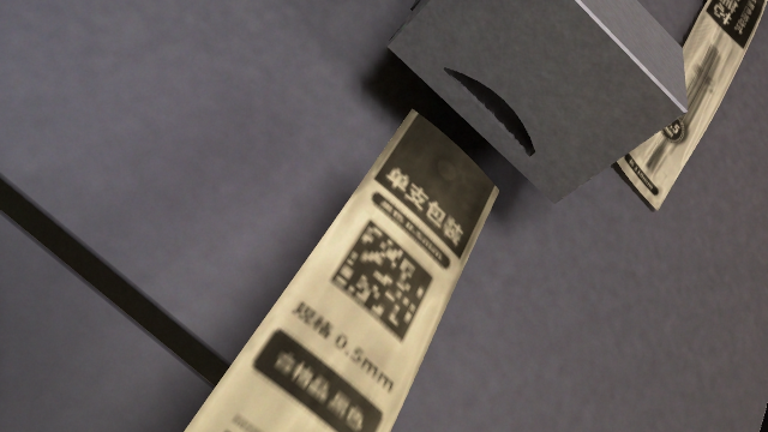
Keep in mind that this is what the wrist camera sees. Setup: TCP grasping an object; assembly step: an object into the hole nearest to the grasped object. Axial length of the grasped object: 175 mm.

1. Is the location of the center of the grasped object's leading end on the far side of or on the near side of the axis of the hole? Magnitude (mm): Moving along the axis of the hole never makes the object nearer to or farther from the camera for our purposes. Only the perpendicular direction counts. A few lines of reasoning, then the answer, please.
Leading end at [458, 148], hole at [495, 106]
Gap along the axis ≈ 24.9 mm
Pushed straight in, it lands at [479, 99]
Its miss has a component of 1.4 px to the near side
Scale that way ≈ 3.71 px/mm
Offset = 1.4 / 3.71 = 0.4 mm
=> Near side, 0.4 mm
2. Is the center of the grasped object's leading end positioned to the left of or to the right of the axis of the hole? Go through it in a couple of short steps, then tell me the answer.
Leading end at [458, 148], hole at [495, 106]
Gap along the axis ≈ 24.9 mm
Pushed straight in, it lands at [479, 99]
Its miss has a component of 17.1 px left
Scale that way ≈ 4.12 px/mm
Offset = 17.1 / 4.12 = 4.2 mm
=> Left
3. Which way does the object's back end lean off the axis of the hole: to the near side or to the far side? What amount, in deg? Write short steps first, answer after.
If it were straight, the object would be seen about 32° from end-on
It's seen about 37° from end-on
Its back end leans 37 - 32 = 5° to the far side, so its leading end points to the near side
=> Far side, 5°
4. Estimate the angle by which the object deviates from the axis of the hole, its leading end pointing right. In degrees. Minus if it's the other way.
3
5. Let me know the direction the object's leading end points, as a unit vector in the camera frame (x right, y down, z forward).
[0.37, -0.60, 0.71]
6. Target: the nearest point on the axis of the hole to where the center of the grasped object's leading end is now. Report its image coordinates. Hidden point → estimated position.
[475, 157]
